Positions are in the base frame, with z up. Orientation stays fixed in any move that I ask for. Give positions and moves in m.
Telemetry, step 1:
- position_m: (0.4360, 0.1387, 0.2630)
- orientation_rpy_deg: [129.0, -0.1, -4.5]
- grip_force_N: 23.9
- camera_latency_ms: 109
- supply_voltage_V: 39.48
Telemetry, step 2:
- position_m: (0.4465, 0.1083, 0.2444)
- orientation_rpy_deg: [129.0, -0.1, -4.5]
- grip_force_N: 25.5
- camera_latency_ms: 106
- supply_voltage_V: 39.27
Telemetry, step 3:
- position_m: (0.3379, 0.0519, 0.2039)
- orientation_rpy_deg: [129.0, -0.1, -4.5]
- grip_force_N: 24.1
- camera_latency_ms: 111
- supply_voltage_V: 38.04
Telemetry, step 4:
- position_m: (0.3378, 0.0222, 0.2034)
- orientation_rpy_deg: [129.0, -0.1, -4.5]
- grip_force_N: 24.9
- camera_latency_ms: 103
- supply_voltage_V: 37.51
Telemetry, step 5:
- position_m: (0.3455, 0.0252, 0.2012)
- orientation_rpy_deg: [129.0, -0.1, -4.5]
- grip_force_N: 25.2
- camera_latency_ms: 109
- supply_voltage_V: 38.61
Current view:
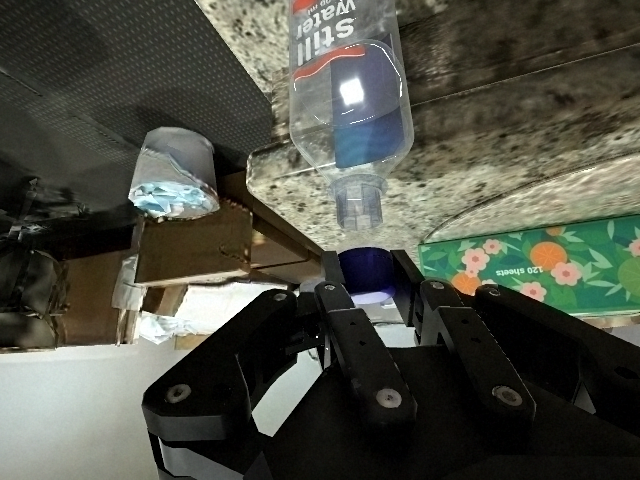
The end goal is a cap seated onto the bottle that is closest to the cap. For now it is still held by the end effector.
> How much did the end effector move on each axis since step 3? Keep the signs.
(0.0076, -0.0267, -0.0027)
